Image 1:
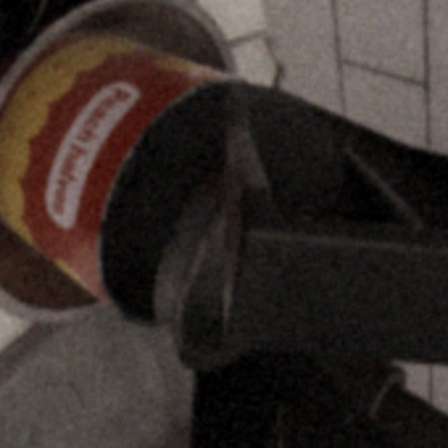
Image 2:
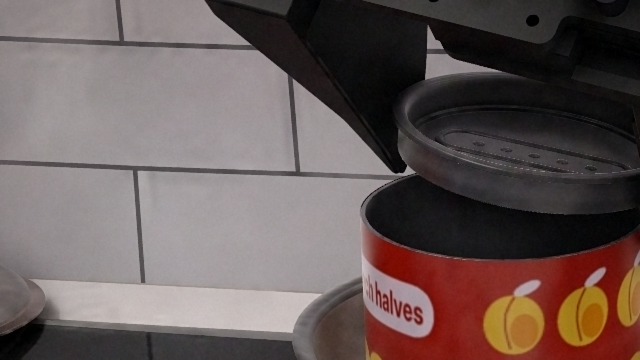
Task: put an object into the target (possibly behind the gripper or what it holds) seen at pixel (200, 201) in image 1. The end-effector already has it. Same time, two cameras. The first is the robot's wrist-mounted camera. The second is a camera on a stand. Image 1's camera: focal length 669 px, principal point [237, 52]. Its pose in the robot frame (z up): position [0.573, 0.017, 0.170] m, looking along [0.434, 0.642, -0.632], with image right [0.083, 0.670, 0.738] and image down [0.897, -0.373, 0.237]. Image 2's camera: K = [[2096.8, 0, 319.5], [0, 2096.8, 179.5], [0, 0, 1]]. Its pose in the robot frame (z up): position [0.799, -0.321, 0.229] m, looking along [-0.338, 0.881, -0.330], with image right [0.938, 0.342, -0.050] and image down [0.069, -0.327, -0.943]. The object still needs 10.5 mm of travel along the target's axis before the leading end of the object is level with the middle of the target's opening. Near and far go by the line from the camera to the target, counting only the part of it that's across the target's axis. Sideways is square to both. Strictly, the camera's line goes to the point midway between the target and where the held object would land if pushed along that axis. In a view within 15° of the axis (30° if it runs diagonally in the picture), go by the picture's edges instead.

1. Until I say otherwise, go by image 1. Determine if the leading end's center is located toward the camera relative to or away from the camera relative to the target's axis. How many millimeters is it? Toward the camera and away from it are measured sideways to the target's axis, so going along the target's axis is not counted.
7 mm away
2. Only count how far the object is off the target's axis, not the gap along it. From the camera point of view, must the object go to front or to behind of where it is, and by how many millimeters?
To front, 7 mm
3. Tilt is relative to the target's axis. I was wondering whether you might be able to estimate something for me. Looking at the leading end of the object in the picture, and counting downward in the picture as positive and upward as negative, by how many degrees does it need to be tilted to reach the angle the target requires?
+5°
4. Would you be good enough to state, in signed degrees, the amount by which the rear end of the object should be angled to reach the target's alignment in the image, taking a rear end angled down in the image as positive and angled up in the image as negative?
-5°
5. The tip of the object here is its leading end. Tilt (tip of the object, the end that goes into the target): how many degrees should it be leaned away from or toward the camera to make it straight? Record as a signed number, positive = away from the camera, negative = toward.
7°
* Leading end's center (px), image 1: [244, 228]
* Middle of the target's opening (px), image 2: [503, 210]
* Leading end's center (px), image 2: [533, 162]
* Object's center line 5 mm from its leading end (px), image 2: [536, 141]
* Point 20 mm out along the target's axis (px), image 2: [501, 125]
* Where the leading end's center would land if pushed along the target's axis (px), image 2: [534, 206]
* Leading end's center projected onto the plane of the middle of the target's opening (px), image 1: [213, 212]
